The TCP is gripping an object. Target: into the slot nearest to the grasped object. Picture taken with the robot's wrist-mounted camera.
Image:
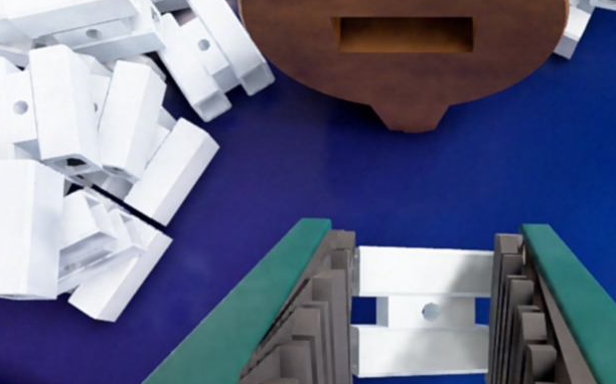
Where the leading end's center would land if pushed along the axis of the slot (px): [424, 35]
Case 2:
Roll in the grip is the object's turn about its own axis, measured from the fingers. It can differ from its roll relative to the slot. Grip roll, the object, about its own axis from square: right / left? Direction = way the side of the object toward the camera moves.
Right
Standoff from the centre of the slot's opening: 33.4 mm
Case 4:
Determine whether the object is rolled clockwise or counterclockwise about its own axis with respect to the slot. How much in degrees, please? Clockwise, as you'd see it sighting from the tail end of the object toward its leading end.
18° clockwise
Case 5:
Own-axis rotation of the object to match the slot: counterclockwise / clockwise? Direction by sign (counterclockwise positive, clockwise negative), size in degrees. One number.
18
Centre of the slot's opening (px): [405, 35]
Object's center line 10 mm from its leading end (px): [422, 320]
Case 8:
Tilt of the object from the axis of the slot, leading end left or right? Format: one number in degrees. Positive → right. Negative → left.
0
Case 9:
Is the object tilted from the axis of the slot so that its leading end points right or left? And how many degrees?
0°
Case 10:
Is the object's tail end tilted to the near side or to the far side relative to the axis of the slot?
Far side
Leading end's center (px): [423, 250]
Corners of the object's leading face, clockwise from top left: [349, 250], [360, 246], [498, 251], [477, 254]
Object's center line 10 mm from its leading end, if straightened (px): [423, 319]
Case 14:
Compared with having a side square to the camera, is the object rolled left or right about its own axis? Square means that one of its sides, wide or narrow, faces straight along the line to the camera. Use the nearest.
Right
